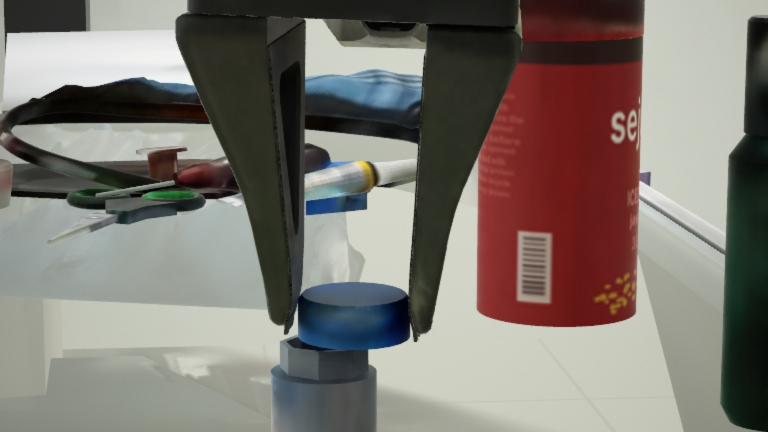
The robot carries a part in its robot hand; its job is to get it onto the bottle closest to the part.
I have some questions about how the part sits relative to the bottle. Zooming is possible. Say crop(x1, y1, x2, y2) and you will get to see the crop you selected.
crop(200, 190, 440, 430)
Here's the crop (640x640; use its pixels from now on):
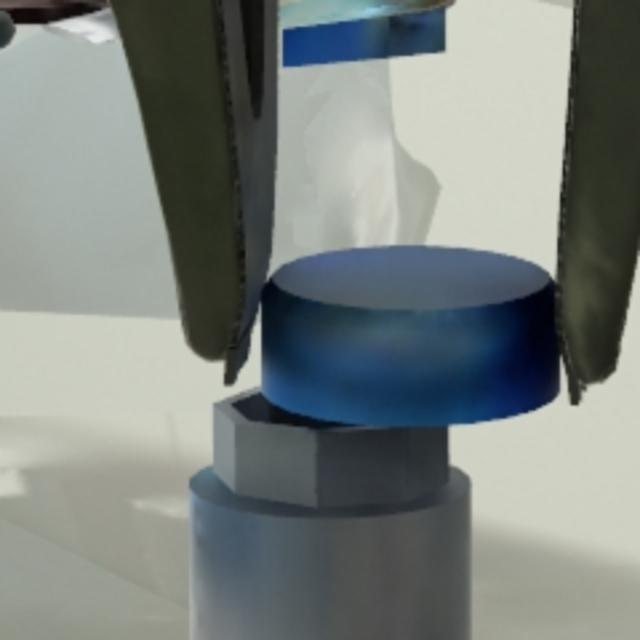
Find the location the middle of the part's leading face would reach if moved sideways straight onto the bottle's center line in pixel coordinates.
(329, 370)
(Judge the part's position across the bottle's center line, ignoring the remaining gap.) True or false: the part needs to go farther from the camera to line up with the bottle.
True
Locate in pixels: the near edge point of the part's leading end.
(412, 427)
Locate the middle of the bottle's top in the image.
(329, 404)
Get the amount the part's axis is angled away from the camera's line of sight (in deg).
75 degrees
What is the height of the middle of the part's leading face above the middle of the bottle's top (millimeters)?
3.1 mm
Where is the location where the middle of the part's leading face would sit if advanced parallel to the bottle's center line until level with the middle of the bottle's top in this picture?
(410, 422)
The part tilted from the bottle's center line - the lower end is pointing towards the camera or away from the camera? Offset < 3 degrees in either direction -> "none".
none
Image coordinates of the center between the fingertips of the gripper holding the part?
(409, 352)
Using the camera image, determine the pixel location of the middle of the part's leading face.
(410, 387)
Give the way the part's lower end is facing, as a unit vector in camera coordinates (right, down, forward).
[-0.01, 0.98, 0.19]
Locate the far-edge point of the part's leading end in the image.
(409, 350)
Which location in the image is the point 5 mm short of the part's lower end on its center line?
(410, 331)
